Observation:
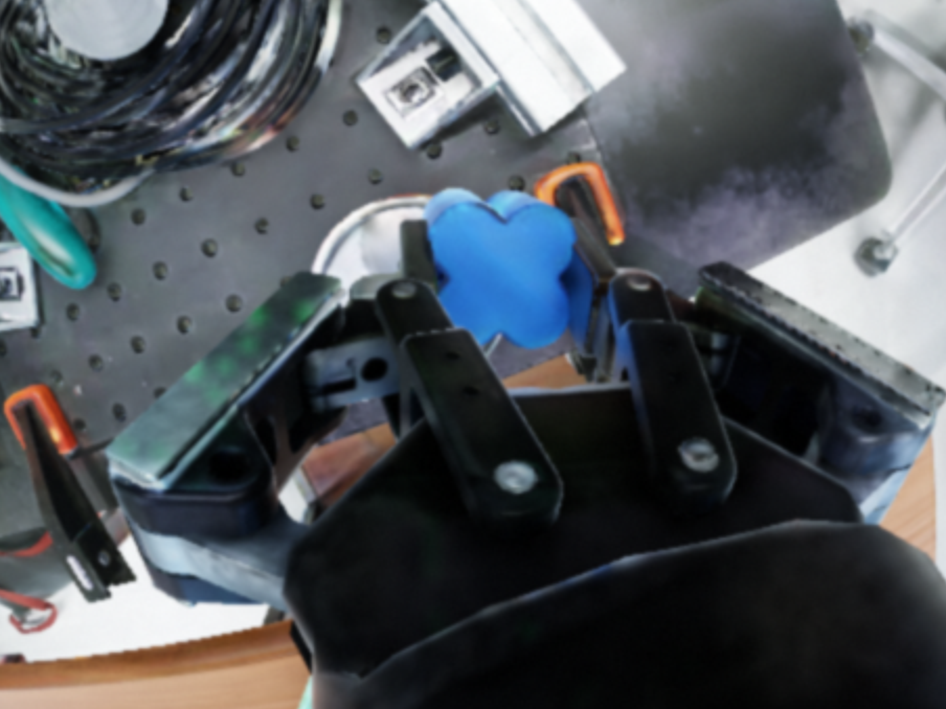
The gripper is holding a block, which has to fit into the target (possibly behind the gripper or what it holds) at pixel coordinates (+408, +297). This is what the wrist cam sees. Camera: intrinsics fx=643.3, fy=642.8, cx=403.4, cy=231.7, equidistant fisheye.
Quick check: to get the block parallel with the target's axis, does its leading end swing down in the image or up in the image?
down
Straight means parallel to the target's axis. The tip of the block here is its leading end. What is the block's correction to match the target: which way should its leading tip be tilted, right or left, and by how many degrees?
Right, 2.5 degrees
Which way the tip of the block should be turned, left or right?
It should be turned to the right.
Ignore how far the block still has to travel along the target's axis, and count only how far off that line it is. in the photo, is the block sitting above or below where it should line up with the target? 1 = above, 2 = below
1
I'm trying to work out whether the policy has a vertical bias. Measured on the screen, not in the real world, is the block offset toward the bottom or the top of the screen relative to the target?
Top
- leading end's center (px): (481, 249)
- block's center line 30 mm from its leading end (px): (496, 269)
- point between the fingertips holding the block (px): (489, 249)
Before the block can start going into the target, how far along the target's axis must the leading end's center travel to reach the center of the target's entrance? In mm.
Hard to tell from nearly end-on: roughly 0 to 17 mm. A look from the side would settle it.
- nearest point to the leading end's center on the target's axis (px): (407, 302)
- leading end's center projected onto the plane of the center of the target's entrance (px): (479, 246)
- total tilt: 4.4°
